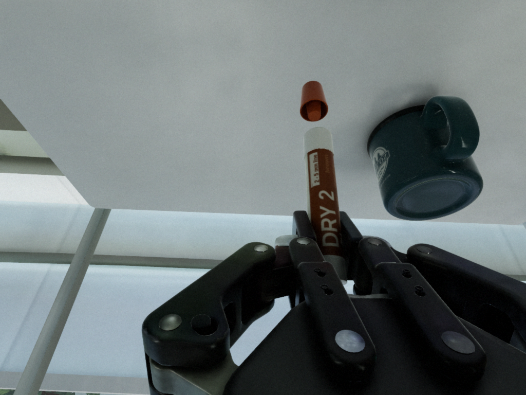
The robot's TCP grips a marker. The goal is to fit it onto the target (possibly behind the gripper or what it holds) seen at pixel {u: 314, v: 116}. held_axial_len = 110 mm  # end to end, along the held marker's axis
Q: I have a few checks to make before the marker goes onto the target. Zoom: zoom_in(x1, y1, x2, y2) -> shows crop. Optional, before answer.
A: zoom_in(270, 70, 370, 170)
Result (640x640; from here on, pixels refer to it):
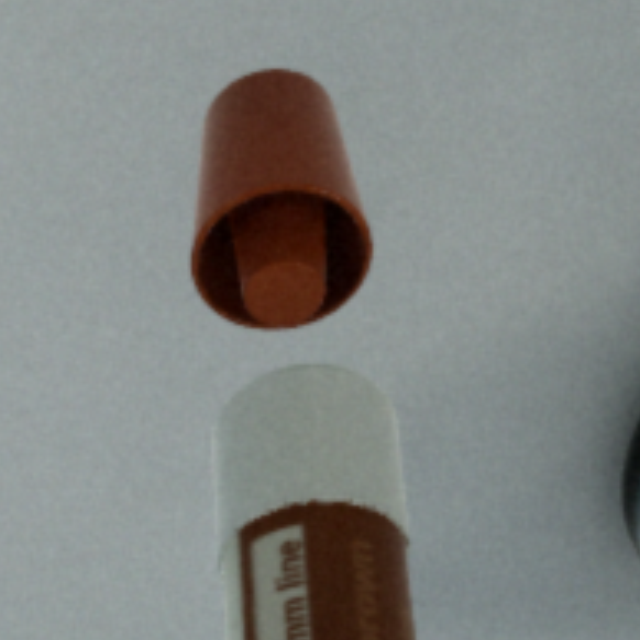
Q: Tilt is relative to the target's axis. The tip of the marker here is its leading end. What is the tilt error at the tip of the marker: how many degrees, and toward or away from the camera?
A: 5° toward the camera
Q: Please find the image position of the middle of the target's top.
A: (284,295)
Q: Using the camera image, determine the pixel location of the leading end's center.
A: (302,422)
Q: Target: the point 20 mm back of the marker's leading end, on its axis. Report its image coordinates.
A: (316,587)
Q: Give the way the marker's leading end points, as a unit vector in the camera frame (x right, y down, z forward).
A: [0.03, -0.87, 0.50]
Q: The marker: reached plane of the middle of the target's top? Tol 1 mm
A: No
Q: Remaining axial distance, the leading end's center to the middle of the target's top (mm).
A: 18 mm
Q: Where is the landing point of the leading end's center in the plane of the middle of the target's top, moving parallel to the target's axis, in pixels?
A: (290,297)
